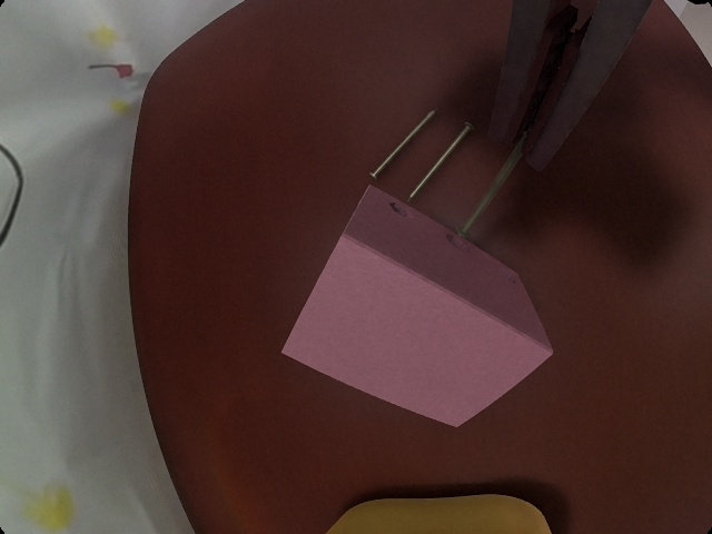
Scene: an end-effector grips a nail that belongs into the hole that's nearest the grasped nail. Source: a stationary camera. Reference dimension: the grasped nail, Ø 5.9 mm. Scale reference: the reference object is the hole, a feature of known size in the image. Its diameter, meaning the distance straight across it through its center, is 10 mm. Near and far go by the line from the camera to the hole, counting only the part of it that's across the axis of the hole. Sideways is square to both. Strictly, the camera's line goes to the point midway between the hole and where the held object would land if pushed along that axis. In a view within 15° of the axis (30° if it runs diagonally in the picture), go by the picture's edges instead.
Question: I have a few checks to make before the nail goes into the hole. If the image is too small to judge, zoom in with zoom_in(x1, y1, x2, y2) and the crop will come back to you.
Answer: zoom_in(410, 150, 530, 270)
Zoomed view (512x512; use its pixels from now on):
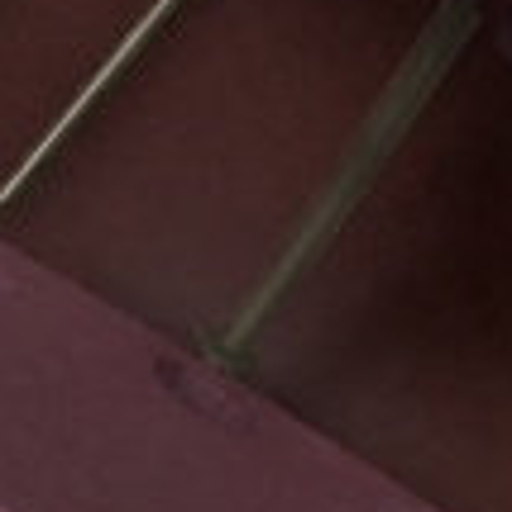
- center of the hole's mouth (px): (204, 397)
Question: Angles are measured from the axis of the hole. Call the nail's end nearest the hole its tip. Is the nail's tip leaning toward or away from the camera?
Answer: It's leaning away from the camera.
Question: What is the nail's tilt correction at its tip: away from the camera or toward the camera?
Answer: The tip needs 11° toward the camera.
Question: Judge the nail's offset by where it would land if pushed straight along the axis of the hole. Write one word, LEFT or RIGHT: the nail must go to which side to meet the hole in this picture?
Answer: RIGHT
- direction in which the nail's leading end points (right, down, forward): [-0.34, 0.67, 0.66]
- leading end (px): (225, 354)
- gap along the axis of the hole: 3.6 mm
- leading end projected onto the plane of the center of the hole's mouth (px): (200, 387)
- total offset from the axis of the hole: 1.9 mm
